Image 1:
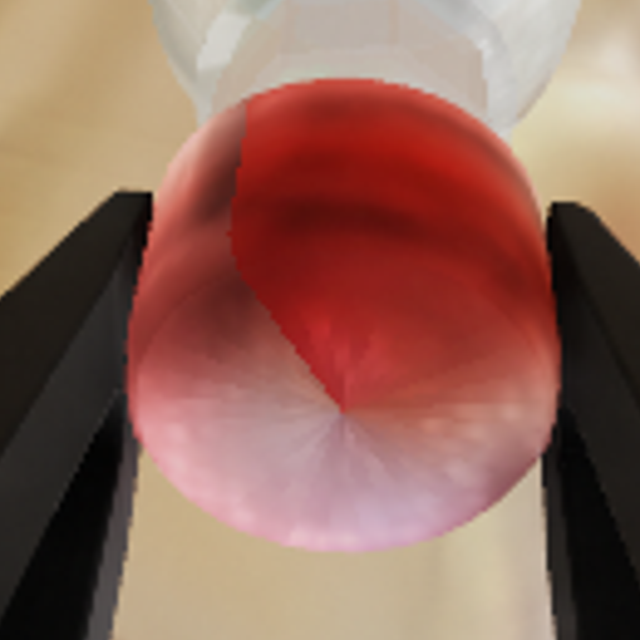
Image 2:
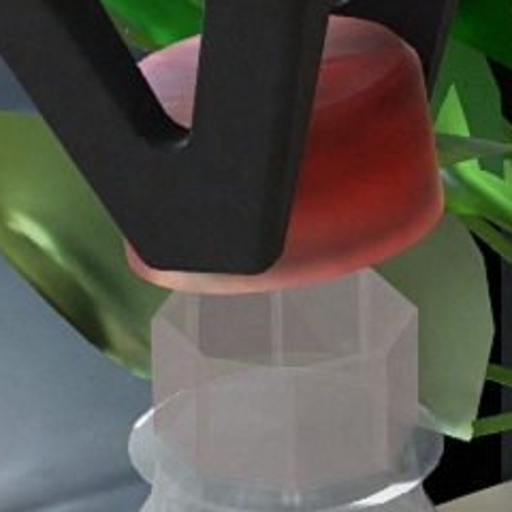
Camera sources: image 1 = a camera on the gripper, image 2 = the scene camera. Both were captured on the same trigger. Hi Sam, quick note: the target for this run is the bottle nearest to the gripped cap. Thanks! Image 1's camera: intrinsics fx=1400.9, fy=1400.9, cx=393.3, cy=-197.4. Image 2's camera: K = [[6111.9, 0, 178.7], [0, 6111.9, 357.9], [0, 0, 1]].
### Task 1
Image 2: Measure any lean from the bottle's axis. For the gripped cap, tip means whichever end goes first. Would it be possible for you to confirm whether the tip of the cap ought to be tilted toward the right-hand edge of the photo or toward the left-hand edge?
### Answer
It ought to be tilted toward the left-hand edge.
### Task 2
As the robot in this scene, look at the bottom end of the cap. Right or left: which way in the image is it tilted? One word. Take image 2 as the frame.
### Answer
right
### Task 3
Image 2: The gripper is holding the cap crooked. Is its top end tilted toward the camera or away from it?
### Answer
away
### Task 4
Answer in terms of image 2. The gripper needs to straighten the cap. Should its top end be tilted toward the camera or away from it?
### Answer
toward
